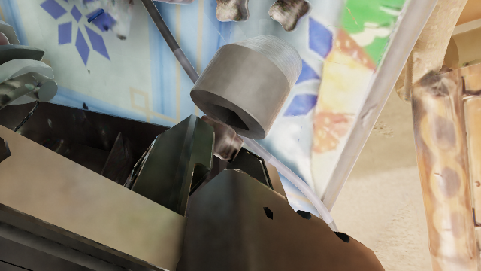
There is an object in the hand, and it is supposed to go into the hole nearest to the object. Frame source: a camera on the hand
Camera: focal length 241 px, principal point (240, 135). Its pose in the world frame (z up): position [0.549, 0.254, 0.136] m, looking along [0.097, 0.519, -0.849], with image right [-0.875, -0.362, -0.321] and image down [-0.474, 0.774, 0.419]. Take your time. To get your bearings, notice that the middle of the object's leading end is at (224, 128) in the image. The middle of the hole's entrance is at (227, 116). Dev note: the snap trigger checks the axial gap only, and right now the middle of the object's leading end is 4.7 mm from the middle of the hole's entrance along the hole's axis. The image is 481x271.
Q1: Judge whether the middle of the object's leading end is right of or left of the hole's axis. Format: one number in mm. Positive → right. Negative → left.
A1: 1.6
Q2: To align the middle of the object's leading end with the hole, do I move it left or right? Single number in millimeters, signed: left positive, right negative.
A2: 1.6
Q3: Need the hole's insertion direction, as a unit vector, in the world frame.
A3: [0.00, -0.70, -0.72]
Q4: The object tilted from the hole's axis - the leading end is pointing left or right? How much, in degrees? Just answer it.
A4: Right, 0.9°
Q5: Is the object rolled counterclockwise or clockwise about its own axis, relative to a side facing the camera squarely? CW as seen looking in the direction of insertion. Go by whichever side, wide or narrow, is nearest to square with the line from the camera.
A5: Counterclockwise
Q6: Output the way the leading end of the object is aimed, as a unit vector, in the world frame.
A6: [-0.03, -0.74, -0.67]
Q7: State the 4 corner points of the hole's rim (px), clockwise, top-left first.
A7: (201, 100), (233, 109), (251, 132), (222, 122)
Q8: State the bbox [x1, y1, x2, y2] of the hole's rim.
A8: [201, 100, 251, 132]
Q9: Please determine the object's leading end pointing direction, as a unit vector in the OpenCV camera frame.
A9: [0.51, -0.84, 0.19]
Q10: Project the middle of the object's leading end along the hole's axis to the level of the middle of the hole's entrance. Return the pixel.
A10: (229, 119)
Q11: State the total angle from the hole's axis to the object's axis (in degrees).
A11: 3.9°
